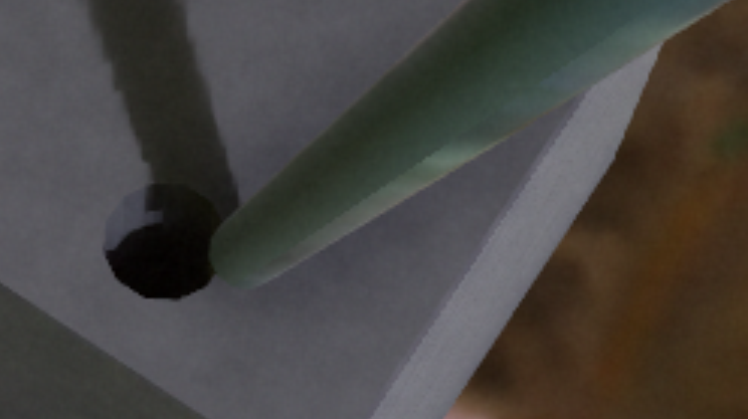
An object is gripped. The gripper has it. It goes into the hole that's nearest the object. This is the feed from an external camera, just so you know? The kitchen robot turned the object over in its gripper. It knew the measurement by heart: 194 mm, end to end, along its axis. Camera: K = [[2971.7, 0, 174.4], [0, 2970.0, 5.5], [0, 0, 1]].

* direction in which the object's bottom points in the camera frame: [-0.29, 0.30, 0.91]
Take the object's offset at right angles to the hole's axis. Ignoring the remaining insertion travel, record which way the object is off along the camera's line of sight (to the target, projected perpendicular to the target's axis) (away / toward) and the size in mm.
Toward, 2 mm
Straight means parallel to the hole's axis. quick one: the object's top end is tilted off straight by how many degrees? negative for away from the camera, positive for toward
+3°
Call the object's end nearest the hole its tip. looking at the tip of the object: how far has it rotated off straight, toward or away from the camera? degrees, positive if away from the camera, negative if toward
+3°
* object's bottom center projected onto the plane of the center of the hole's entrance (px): [240, 275]
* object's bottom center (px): [242, 253]
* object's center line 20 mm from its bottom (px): [390, 146]
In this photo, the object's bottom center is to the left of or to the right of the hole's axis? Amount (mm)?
4 mm right
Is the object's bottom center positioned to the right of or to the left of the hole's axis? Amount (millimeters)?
4 mm right
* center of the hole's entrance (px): [165, 241]
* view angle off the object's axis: 23°
